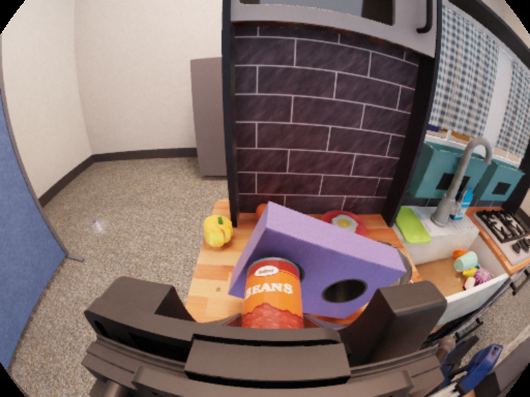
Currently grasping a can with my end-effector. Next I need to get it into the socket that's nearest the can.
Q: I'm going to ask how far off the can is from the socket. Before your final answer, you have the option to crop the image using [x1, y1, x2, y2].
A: [170, 200, 340, 370]
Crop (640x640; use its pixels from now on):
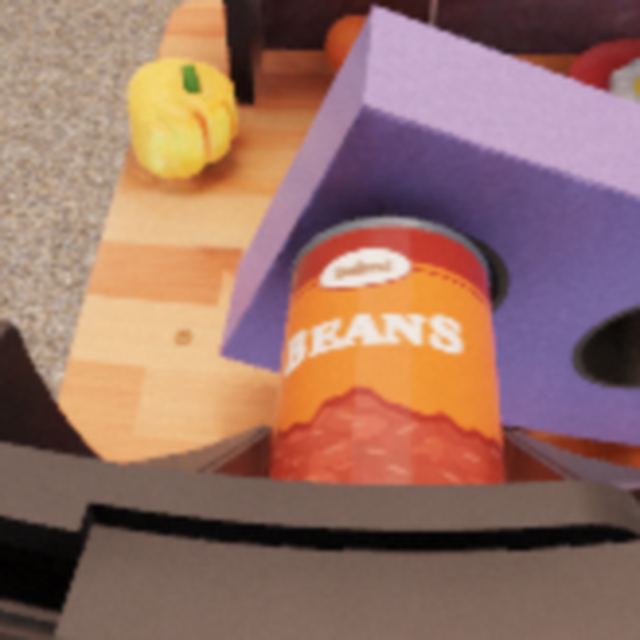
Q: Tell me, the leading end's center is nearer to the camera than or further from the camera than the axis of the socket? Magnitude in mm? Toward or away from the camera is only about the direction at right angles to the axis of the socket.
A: Nearer, 15.3 mm
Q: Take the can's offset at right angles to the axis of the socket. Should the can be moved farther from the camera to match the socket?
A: Yes
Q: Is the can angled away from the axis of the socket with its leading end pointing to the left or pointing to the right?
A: Left
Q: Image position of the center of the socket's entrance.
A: (406, 286)
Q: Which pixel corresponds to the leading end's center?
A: (390, 282)
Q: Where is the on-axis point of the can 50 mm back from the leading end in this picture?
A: (385, 477)
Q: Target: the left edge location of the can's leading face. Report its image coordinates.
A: (291, 278)
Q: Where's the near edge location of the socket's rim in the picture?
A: (409, 228)
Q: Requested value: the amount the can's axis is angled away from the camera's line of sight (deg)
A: 51°
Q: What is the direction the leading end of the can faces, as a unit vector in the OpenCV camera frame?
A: [0.04, -0.50, 0.86]
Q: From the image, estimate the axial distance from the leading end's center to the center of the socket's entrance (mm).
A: 9.8 mm
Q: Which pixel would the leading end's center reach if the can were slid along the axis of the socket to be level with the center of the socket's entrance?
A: (392, 249)
